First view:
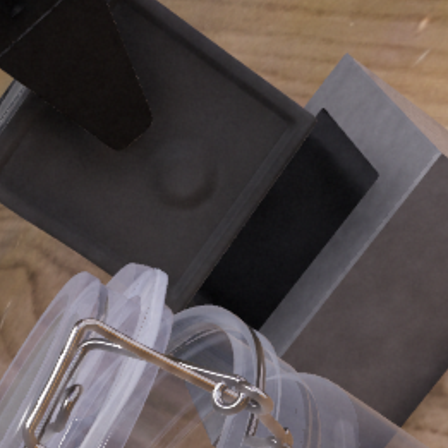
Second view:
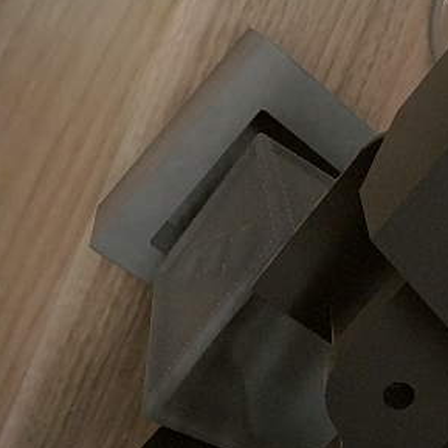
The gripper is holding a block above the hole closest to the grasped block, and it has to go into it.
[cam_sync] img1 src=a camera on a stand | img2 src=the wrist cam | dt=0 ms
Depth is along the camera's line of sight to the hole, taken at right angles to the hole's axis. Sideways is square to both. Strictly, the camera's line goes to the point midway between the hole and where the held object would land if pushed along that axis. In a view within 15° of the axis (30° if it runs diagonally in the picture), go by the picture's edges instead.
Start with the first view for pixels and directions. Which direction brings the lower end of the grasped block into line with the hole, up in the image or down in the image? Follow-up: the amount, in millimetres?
Up, 0.4 mm

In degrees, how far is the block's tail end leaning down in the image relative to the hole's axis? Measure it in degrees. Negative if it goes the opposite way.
0

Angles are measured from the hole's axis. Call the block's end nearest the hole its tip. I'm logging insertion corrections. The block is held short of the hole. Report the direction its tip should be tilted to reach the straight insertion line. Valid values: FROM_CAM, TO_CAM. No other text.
FROM_CAM

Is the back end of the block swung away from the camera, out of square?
Yes

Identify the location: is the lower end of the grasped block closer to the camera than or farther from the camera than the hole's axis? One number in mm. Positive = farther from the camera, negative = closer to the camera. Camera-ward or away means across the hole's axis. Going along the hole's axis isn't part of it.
0.6

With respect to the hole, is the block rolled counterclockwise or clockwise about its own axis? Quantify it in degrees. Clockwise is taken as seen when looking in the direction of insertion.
Counterclockwise, 6 degrees

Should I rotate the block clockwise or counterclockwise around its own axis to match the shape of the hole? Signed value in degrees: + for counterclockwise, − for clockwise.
-6
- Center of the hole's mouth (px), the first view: (277, 232)
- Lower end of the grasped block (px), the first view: (231, 203)
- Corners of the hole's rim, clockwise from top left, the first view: (323, 106), (380, 175), (227, 370), (185, 284)
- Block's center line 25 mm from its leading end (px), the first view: (143, 141)
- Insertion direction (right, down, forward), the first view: [0.73, 0.50, 0.46]
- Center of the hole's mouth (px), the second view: (270, 223)
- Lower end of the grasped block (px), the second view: (279, 243)
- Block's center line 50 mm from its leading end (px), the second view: (308, 362)
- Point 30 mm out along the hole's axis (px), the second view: (291, 266)
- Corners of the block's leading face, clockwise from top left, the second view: (259, 129), (398, 217), (296, 340), (153, 270)
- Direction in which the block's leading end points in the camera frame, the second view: [-0.18, -0.35, 0.92]
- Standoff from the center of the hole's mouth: 13.4 mm
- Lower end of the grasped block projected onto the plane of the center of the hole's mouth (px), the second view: (270, 225)
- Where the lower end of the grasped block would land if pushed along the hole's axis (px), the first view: (275, 233)
